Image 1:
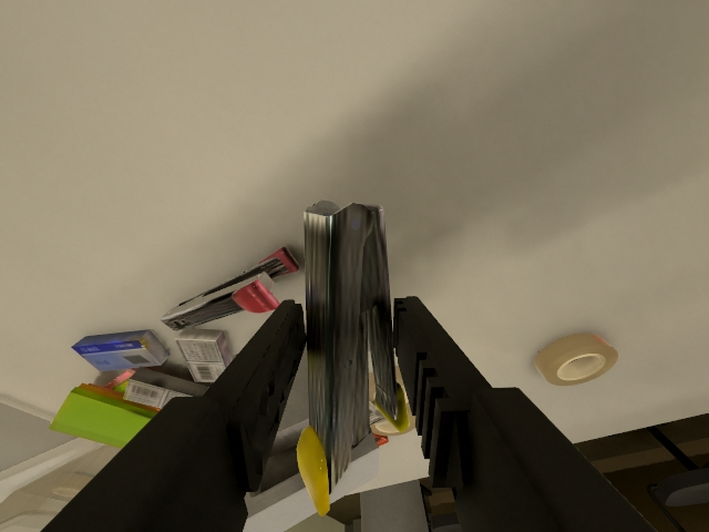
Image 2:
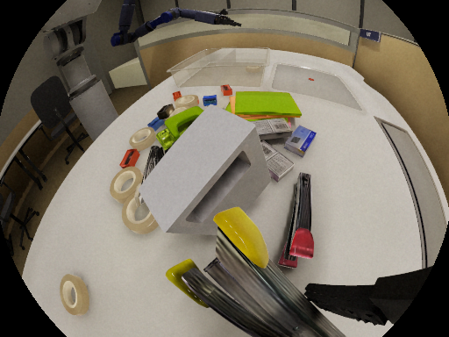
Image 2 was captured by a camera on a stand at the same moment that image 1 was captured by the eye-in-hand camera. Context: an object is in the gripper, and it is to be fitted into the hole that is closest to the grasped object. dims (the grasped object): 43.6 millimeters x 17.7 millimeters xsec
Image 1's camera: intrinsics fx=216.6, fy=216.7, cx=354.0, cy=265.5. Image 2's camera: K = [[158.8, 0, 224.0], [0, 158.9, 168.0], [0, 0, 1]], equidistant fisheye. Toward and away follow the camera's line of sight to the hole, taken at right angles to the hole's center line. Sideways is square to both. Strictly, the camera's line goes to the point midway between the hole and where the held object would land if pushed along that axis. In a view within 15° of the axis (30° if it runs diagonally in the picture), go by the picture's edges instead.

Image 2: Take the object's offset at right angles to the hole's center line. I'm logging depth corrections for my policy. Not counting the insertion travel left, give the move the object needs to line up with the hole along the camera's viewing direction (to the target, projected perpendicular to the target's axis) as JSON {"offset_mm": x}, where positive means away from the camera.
{"offset_mm": 10}
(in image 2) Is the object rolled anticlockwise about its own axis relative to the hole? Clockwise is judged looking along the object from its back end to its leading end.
Yes
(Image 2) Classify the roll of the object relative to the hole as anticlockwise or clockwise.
Anticlockwise
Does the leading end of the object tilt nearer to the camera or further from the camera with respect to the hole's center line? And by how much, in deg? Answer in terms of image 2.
8 degrees nearer
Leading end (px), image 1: (357, 445)
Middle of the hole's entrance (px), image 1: (301, 444)
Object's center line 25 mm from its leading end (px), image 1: (355, 401)
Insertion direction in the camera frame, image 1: [0.04, 0.86, 0.51]
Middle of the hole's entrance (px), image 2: (220, 190)
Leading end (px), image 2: (197, 243)
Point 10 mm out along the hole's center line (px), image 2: (234, 202)
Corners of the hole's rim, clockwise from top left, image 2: (243, 148), (251, 164), (201, 223), (182, 220)
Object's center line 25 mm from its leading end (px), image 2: (240, 287)
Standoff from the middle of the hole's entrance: 16 mm
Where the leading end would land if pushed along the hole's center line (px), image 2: (176, 217)
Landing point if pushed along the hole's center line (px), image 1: (358, 461)
